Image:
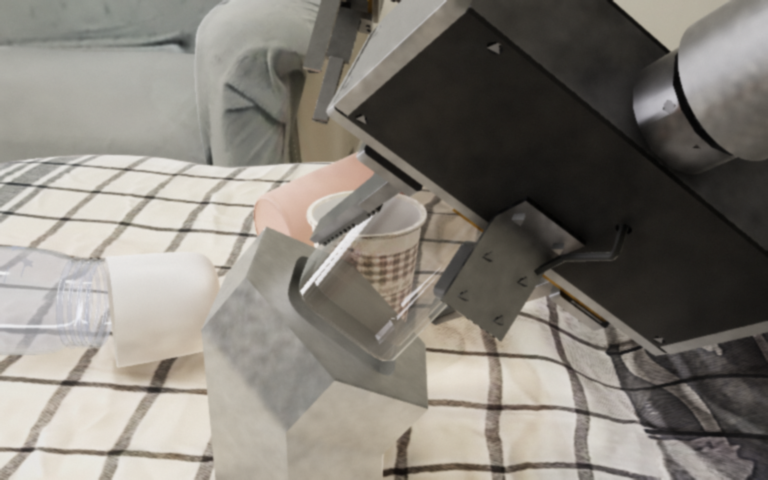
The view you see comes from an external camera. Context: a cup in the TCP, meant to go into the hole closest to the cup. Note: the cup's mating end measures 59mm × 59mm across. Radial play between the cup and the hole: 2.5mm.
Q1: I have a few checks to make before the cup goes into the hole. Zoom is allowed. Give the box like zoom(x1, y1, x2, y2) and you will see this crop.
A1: zoom(260, 120, 580, 440)
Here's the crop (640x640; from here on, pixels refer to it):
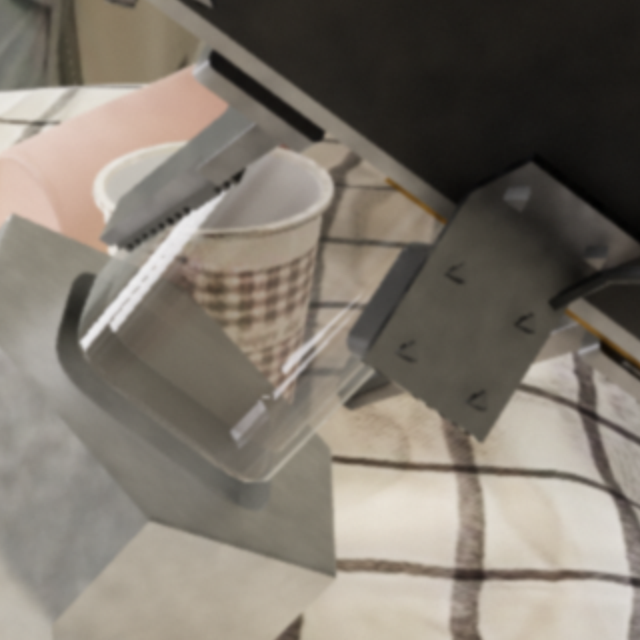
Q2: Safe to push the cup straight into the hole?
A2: Not yet. Twist the cup 3° anticlockwise, as seen from its rear end. Then guide it straight in.
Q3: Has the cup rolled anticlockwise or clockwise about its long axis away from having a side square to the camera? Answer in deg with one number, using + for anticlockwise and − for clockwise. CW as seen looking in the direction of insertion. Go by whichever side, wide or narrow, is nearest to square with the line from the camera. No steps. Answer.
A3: 12
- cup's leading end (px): (176, 379)
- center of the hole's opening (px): (169, 386)
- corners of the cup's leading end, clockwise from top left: (99, 268), (272, 399), (261, 502), (65, 356)
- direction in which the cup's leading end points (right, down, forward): [-0.63, 0.72, 0.29]
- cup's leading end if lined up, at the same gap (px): (175, 380)
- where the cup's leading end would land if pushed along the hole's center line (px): (170, 385)
